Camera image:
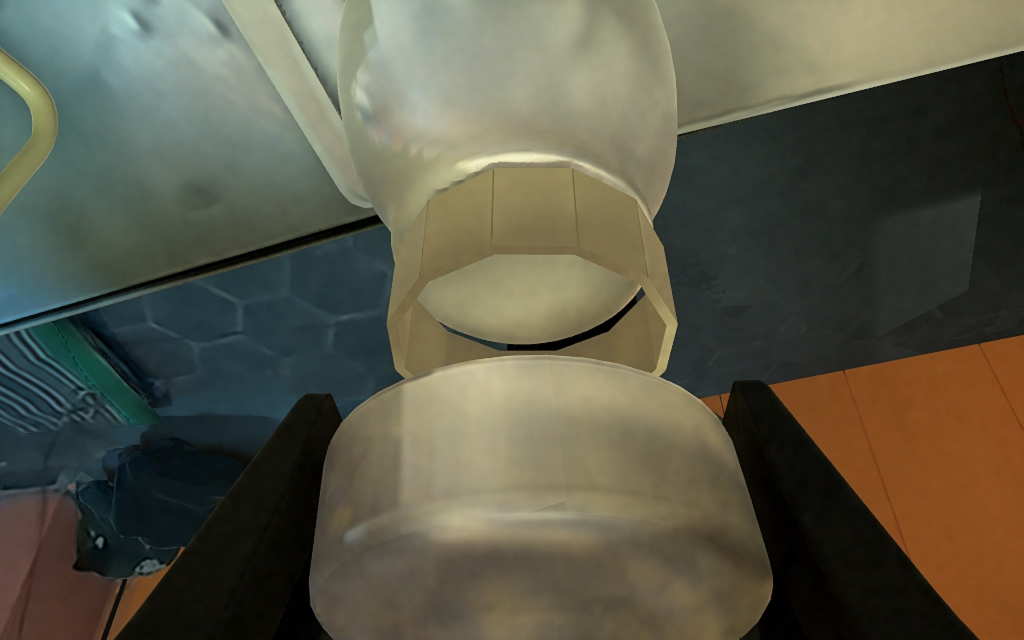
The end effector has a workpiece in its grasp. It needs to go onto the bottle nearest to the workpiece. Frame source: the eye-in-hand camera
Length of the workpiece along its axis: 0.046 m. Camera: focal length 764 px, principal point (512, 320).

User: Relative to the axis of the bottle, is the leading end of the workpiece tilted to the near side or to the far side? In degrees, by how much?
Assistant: Far side, 1 degree

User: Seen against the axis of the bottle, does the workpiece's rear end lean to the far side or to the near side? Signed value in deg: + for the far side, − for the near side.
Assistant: -1

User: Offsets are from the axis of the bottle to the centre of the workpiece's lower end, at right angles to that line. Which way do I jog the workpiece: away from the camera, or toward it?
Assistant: away

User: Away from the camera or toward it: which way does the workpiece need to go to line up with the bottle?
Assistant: away

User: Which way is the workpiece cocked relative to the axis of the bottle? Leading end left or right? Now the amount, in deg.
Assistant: Right, 1 degree
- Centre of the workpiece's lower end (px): (528, 469)
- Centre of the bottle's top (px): (531, 347)
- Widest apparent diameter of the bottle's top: 287 px
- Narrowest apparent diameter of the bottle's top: 180 px
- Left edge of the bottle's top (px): (388, 349)
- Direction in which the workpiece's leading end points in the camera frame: [0.02, -0.75, 0.66]
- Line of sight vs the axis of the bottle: 51 degrees

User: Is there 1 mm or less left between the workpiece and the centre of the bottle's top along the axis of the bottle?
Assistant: No
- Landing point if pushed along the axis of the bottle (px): (526, 317)
